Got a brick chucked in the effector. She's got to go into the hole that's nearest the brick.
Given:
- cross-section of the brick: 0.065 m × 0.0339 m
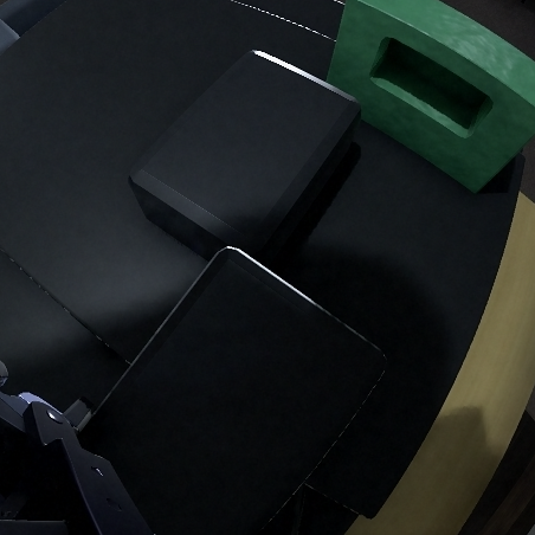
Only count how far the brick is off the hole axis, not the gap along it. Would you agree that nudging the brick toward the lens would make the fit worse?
Yes

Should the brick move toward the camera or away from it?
away

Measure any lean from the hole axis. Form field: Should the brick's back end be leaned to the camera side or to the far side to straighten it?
The back end should be leaned 5.2° to the camera side.
